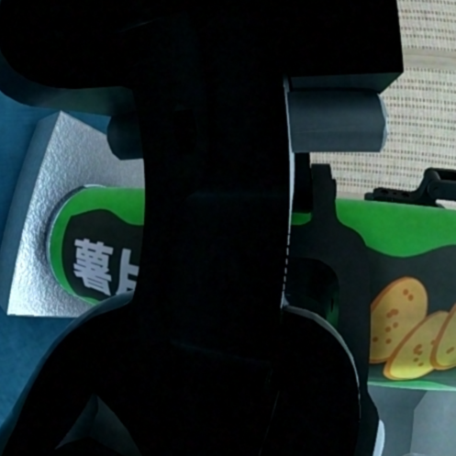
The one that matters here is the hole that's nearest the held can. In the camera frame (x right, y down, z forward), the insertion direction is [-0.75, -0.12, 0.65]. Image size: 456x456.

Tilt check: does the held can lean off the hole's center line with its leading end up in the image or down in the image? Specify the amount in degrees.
3° down

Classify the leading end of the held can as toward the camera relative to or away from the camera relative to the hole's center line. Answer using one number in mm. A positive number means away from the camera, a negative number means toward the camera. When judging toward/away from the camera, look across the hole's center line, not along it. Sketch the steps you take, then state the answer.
Leading end at (94, 243), hole at (92, 238)
Gap along the axis ≈ 11.0 mm
Pushed straight in, it lands at (84, 240)
Its miss has a component of 7.3 px toward the camera
Scale that way ≈ 1.28 px/mm
Offset = 7.3 / 1.28 = 5.7 mm
Final answer: -5.7

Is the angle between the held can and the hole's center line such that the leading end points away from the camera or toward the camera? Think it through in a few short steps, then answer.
If it were straight, the held can would be seen about 37° from end-on
It's seen about 42° from end-on
Its back end leans 42 - 37 = 5° away from the camera, so its leading end points toward the camera
Final answer: Toward
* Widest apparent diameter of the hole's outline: 107 px
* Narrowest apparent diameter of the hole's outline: 86 px
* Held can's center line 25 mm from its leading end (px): (124, 250)
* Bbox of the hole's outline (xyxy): [43, 184, 131, 290]
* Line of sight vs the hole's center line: 36°
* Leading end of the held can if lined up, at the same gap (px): (102, 241)
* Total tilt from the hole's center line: 6°
